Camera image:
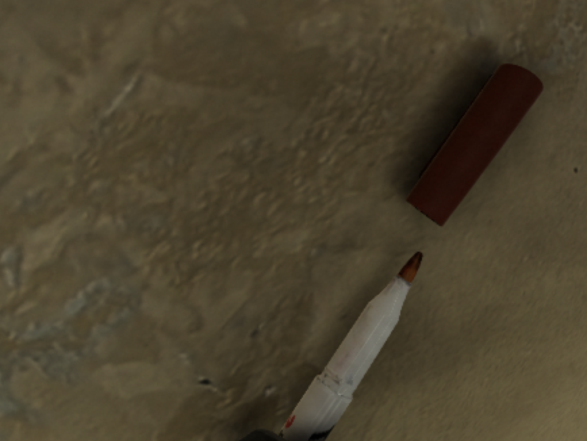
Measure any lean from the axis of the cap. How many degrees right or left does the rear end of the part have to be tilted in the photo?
5° left.
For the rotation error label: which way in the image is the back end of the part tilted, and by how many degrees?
Right, 5°
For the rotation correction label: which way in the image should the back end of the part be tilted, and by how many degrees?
Left, 5°
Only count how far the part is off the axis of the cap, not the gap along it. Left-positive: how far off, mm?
-4.8 mm
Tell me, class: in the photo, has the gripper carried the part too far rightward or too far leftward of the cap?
It has carried it too far rightward.
